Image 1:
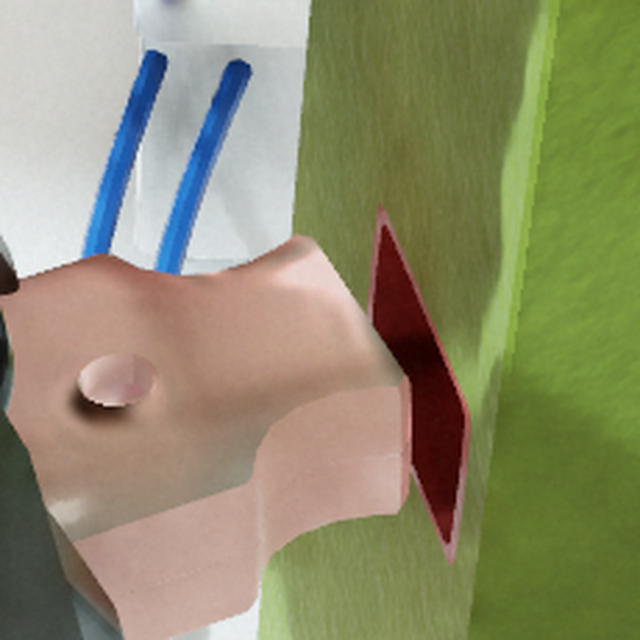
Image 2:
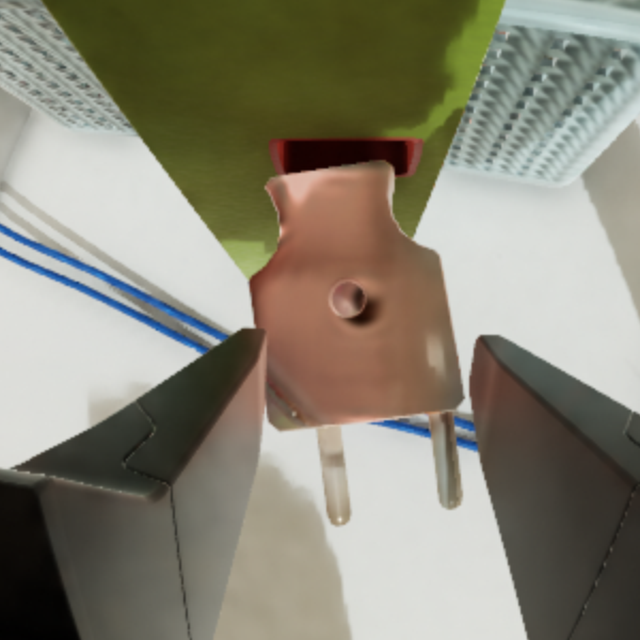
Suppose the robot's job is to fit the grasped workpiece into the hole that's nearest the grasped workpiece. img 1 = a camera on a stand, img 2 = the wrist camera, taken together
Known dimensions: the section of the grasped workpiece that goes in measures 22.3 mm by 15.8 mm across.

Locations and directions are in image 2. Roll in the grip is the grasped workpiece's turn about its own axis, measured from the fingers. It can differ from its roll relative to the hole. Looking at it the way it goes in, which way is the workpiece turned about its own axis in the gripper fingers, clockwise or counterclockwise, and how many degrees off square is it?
8° counterclockwise
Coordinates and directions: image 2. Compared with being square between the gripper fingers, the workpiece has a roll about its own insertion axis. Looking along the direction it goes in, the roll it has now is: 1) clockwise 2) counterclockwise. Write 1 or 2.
2
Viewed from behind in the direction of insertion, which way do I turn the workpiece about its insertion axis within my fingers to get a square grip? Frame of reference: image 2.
Clockwise
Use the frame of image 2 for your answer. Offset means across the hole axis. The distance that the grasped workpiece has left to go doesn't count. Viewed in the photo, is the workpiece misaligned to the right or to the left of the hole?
Left
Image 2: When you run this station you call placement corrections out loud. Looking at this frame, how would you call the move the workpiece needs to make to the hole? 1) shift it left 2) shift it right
2
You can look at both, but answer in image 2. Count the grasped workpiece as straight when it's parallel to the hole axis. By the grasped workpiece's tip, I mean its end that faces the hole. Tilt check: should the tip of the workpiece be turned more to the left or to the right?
right
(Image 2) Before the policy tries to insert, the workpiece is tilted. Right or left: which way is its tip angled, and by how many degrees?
Left, 7 degrees
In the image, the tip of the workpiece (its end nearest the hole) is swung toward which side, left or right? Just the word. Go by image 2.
left
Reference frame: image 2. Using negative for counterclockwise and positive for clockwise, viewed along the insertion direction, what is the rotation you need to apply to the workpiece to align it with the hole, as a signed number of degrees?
+6°
